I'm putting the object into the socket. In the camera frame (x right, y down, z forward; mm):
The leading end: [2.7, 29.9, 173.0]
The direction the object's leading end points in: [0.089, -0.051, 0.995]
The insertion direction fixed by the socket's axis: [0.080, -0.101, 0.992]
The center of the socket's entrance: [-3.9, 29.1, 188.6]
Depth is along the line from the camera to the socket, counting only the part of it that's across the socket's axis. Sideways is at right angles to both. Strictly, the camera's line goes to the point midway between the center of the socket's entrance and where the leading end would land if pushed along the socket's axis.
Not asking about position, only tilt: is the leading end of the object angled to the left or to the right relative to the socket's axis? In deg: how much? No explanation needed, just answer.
right, 1°
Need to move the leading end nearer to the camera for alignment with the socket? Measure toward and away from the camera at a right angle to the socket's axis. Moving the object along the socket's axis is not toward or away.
no
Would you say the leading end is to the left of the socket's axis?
no
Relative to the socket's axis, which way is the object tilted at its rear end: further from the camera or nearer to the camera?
nearer
